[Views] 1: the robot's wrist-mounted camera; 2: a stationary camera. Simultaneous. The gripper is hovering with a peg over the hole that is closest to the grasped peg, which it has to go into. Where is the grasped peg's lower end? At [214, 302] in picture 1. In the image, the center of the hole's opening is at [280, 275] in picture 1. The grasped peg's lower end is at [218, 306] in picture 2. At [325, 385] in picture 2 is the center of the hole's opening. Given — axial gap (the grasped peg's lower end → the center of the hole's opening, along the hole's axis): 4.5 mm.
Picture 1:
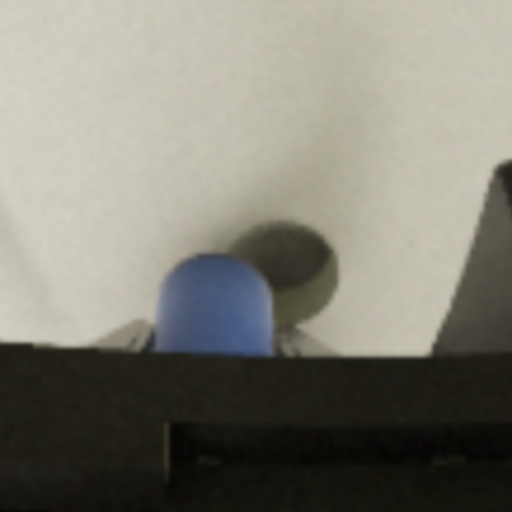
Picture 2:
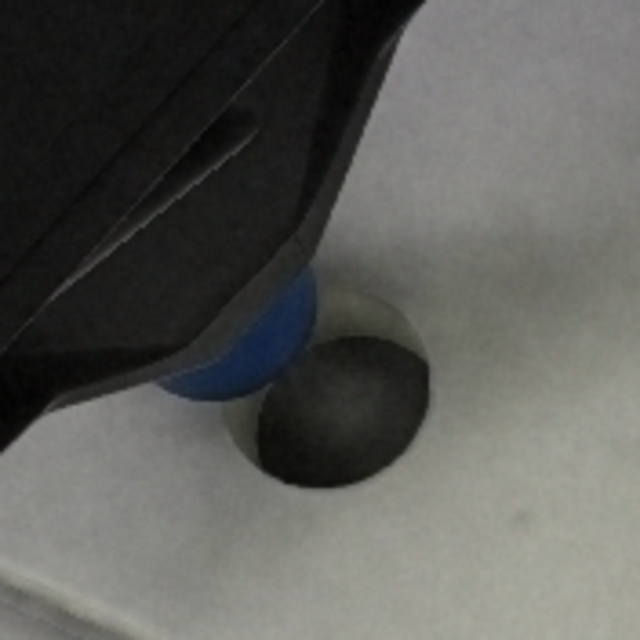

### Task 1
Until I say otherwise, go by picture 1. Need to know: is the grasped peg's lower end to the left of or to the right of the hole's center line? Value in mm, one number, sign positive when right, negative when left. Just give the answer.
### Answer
-9
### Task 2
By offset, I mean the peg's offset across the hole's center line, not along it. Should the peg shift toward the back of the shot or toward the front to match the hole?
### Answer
Toward the front
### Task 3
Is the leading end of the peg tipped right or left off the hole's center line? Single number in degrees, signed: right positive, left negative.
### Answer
-1
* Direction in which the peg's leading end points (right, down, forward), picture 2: [0.10, 0.26, 0.96]
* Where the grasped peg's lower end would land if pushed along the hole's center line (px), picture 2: [230, 323]
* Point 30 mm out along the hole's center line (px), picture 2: [248, 265]
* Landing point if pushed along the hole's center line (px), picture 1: [215, 290]
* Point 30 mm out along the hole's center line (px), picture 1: [285, 366]
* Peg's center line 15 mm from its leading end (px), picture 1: [212, 346]
